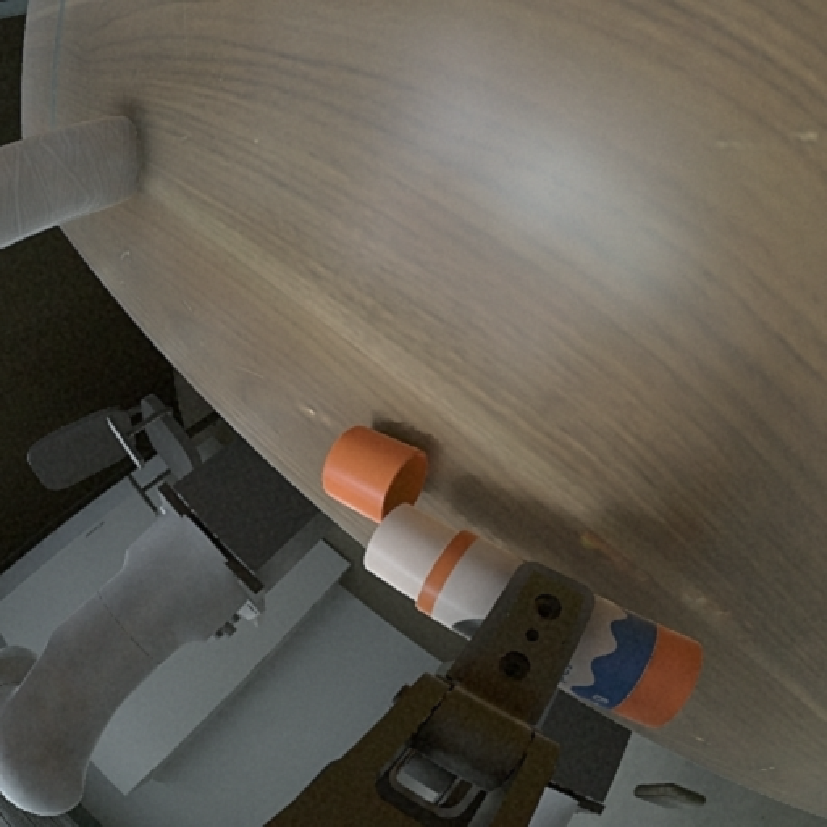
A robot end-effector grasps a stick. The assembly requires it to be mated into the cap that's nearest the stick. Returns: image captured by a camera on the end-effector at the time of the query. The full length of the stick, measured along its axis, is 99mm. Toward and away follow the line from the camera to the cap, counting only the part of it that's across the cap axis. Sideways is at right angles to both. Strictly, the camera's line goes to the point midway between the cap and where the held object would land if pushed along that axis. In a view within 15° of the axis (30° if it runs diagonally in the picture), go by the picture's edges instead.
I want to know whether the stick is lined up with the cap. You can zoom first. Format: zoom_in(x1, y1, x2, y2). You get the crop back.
zoom_in(300, 320, 700, 720)
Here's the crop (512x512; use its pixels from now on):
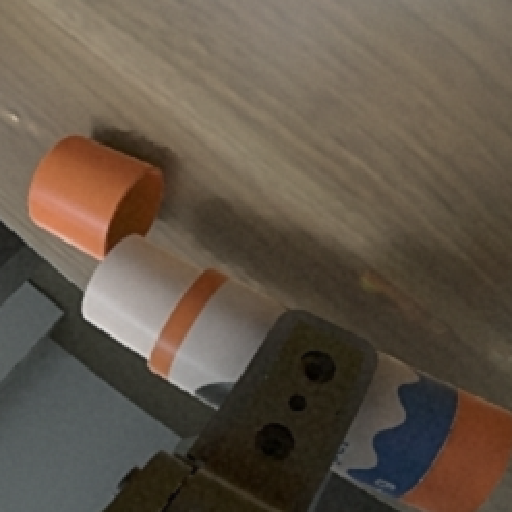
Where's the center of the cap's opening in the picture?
[135, 217]
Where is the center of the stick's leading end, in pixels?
[113, 277]
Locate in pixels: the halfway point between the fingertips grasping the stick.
[294, 394]
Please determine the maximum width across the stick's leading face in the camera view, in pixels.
99 px
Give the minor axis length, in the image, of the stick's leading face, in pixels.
36 px
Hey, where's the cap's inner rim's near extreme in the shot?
[119, 205]
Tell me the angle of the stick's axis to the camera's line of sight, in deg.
69 degrees
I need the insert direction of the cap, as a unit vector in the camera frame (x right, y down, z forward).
[-0.85, -0.33, 0.42]
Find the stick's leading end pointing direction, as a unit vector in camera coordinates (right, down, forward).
[-0.82, -0.38, 0.44]
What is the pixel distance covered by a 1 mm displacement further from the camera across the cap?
1.4
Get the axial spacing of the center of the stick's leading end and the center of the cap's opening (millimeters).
3.4 mm
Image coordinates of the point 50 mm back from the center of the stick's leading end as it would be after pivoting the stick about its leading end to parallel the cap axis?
[302, 369]
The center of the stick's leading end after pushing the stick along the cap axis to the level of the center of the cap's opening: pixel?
[102, 271]
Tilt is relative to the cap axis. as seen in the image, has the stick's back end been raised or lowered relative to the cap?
it's been lowered.
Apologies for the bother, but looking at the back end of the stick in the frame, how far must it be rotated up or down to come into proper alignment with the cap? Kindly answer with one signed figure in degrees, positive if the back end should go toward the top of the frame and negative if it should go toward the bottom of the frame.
+3°
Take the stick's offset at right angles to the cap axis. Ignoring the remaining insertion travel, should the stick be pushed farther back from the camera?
Yes.
